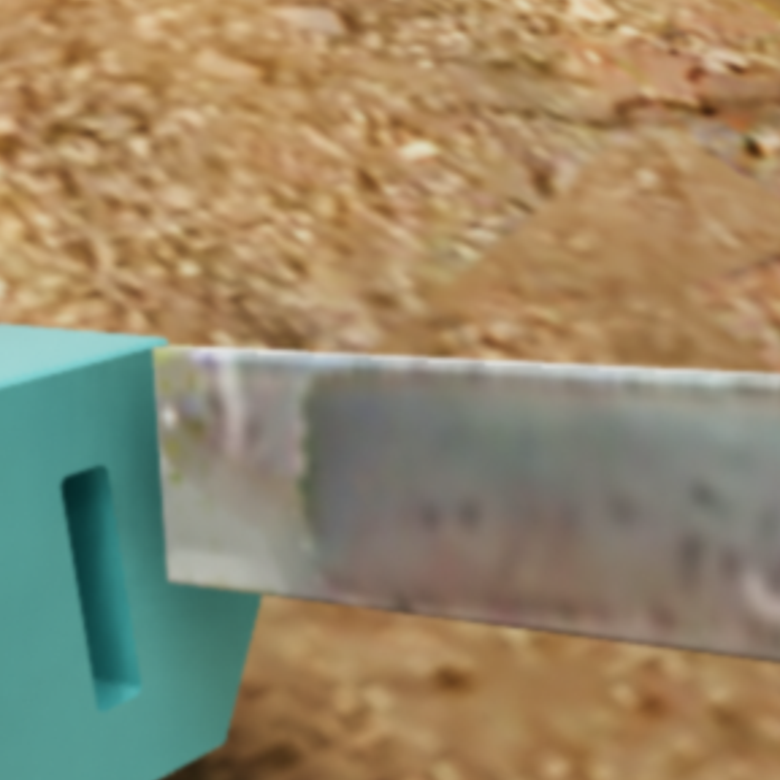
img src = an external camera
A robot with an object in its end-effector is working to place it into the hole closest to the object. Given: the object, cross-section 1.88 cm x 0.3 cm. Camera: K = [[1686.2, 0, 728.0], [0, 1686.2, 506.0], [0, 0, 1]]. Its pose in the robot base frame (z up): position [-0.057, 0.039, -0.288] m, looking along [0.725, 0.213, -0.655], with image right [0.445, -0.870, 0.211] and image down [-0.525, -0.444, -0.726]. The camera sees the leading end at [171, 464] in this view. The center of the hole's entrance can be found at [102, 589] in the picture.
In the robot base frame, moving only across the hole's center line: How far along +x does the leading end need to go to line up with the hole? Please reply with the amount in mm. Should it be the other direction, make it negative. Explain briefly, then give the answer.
Move down in the image ≈ 10.9 mm, along [-0.64, -0.32, -0.70]
Move farther from the camera ≈ 3.3 mm, along [0.77, -0.26, -0.58]
x: 10.9 × -0.64 + 3.3 × 0.77 = -4.4 mm
=> -4.4
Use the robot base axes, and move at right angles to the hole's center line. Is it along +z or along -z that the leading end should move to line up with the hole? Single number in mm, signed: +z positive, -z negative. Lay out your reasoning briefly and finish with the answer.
Move down in the image ≈ 10.9 mm, along [-0.64, -0.32, -0.70]
Move farther from the camera ≈ 3.3 mm, along [0.77, -0.26, -0.58]
z: 10.9 × -0.7 + 3.3 × -0.58 = -9.5 mm
=> -9.5
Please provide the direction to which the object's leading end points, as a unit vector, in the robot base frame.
[-0.03, 0.90, -0.43]
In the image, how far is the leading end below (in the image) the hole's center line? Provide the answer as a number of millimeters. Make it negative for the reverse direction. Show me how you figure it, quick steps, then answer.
Leading end at [171, 464], hole at [102, 589]
Gap along the axis ≈ 8.5 mm
Pushed straight in, it lands at [95, 454]
Its miss has a component of 132.4 px up in the image
Scale that way ≈ 12.17 px/mm
Offset = 132.4 / 12.17 = 10.9 mm
=> -10.9
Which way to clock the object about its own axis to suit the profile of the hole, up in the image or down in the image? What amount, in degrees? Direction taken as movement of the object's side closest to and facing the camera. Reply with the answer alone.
Down, 7 deg
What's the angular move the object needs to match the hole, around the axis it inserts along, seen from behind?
7 degrees counterclockwise
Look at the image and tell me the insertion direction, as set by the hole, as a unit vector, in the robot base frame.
[0.00, 0.91, -0.41]
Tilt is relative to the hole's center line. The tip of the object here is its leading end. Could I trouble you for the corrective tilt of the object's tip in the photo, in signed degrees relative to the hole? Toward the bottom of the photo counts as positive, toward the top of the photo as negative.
-2°
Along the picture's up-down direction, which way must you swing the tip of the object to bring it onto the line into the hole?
Upward
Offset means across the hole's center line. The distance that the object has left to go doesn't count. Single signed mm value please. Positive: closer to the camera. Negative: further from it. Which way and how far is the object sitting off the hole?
3.3
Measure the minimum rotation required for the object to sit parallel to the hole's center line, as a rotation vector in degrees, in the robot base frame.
[1, -1, -1]
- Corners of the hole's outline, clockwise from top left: [59, 478], [106, 462], [142, 693], [98, 714]
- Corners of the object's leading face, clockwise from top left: [149, 347], [177, 344], [192, 576], [164, 583]
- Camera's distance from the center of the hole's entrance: 15.0 cm
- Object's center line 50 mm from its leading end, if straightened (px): [724, 538]
